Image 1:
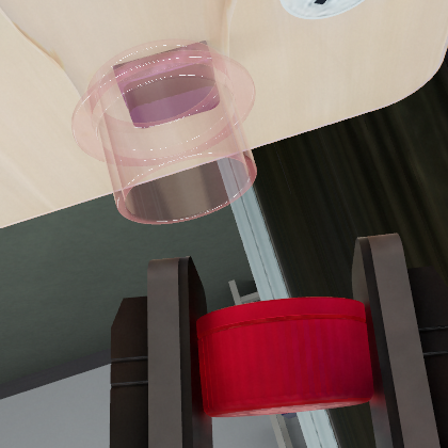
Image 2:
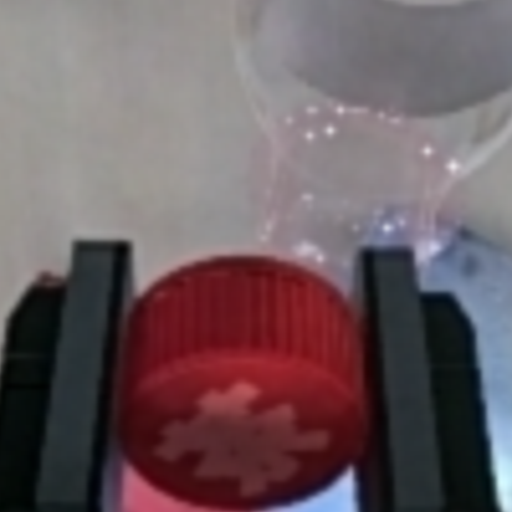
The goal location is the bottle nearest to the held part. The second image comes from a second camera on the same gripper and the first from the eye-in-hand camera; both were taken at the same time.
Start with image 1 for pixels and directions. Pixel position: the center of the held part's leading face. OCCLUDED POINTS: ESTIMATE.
(280, 315)
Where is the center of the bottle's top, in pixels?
(188, 191)
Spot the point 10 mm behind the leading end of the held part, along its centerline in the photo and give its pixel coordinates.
(286, 373)
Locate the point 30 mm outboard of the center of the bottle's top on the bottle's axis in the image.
(237, 356)
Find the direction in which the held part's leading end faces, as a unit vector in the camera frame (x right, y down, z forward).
[-0.09, -0.98, 0.20]
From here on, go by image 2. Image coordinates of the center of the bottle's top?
(339, 261)
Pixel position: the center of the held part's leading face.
(243, 341)
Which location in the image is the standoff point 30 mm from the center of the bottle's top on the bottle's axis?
(300, 427)
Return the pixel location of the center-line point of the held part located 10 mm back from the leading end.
(242, 402)
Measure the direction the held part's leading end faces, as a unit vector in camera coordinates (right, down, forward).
[-0.04, -0.66, 0.75]
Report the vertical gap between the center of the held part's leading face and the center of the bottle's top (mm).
24.0
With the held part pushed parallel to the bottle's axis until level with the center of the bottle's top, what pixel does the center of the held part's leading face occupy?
(280, 214)
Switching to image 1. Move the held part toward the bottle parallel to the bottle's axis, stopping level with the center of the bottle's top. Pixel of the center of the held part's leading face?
(240, 193)
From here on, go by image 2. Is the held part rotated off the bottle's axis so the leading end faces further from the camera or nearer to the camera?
Further
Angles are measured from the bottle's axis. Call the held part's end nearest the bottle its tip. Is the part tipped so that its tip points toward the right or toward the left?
Its tip points toward the left.
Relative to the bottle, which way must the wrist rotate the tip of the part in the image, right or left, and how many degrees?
Right, 11 degrees
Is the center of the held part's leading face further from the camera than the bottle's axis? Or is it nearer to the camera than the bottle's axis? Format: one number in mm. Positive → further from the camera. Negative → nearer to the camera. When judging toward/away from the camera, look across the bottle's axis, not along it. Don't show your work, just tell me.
-6.0
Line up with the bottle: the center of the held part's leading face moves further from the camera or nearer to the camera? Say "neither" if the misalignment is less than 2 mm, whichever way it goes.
Further
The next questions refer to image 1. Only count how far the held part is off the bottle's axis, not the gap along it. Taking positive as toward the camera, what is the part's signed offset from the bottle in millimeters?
-7.1 mm
